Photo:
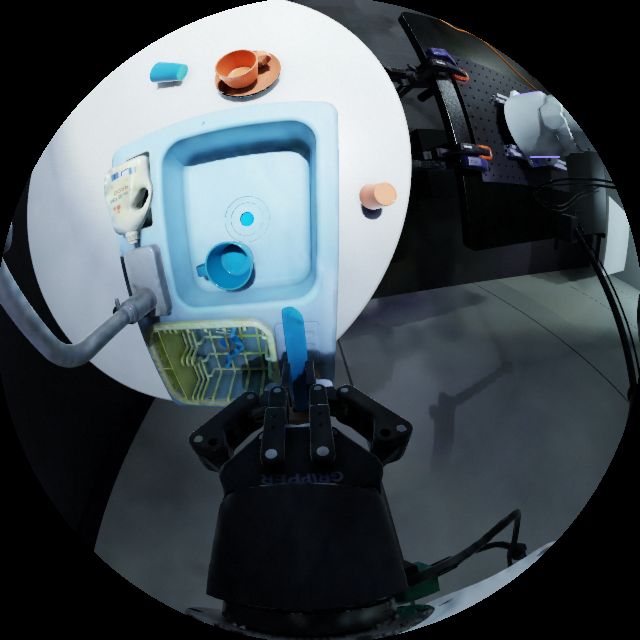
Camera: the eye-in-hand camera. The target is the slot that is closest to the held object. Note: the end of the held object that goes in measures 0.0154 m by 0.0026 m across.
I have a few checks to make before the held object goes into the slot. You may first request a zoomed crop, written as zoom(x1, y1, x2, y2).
zoom(250, 350, 350, 450)
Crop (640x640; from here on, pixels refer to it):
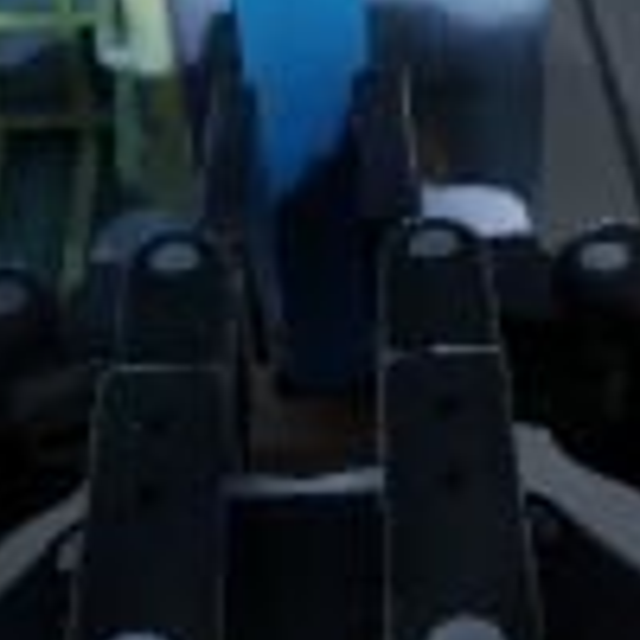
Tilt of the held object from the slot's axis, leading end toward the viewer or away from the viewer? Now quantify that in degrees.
9° toward
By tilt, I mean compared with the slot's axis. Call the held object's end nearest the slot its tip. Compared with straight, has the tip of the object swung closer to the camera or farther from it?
closer
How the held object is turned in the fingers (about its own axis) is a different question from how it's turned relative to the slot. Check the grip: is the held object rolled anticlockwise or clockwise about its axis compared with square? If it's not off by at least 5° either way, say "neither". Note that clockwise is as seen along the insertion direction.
Anticlockwise
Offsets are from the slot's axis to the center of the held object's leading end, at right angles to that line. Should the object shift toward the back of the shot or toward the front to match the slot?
Toward the back
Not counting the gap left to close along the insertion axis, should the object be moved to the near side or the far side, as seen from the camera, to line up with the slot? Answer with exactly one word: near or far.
far
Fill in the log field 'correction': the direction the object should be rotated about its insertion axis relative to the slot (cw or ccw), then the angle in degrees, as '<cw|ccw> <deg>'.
cw 19
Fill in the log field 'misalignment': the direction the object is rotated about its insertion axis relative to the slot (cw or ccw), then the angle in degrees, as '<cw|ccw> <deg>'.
ccw 19
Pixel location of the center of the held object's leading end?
(337, 386)
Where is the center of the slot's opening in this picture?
(336, 379)
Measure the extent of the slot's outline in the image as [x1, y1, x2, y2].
[273, 358, 399, 399]
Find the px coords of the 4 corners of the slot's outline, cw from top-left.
(274, 367), (397, 358), (399, 390), (273, 399)
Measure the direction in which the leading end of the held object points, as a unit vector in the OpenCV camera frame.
[0.06, 0.95, 0.30]
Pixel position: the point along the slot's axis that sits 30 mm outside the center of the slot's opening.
(315, 246)
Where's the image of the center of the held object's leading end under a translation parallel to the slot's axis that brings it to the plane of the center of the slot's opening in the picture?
(339, 398)
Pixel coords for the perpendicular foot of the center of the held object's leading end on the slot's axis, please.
(334, 367)
